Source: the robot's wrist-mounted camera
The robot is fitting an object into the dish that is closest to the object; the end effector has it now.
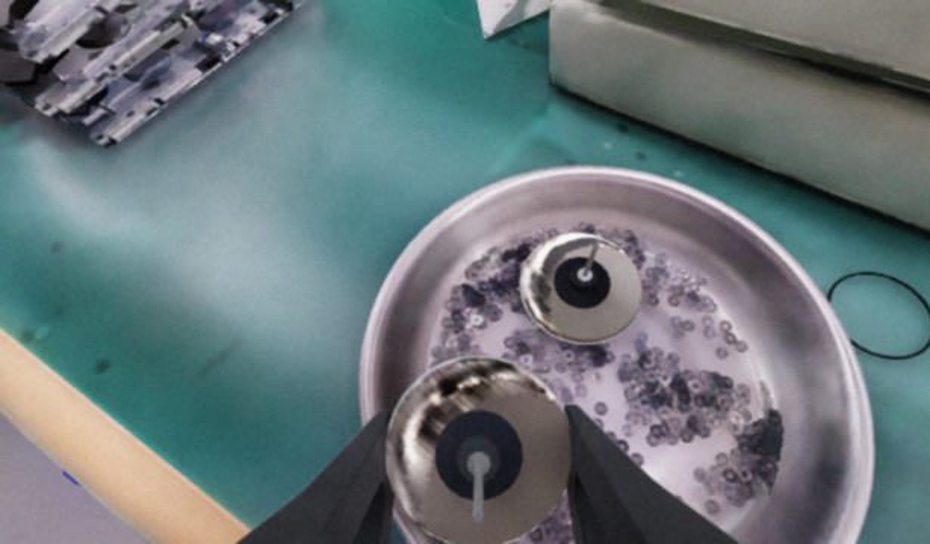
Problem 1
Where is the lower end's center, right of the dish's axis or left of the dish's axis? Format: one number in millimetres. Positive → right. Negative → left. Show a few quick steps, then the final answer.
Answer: Lower end at (479, 446), dish at (607, 356)
Gap along the axis ≈ 15.3 mm
Pushed straight in, it lands at (480, 455)
Its miss has a component of 133.3 px left
Scale that way ≈ 3.91 px/mm
Offset = 133.3 / 3.91 = 34.1 mm
So: -34.1
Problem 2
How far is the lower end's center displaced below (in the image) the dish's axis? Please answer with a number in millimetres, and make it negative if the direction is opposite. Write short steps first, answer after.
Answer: Lower end at (479, 446), dish at (607, 356)
Gap along the axis ≈ 15.3 mm
Pushed straight in, it lands at (480, 455)
Its miss has a component of 99.1 px down in the image
Scale that way ≈ 3.96 px/mm
Offset = 99.1 / 3.96 = 25.0 mm
So: +25.0
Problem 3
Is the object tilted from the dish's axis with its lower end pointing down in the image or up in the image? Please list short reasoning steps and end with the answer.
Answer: Lower end at (479, 446)
30 mm back along its center line: (478, 512)
If it were straight, that would be at (475, 419)
The difference has a component of 91.2 px down in the image
At about 6.9 px/mm, that's 91.2 / 6.9 = 13.2 mm
Its back end leans asin(13.2 / 30) = 26° that way, so its lower end points up in the image
So: up
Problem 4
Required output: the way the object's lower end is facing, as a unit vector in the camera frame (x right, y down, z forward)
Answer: [-0.01, 0.04, 1.00]
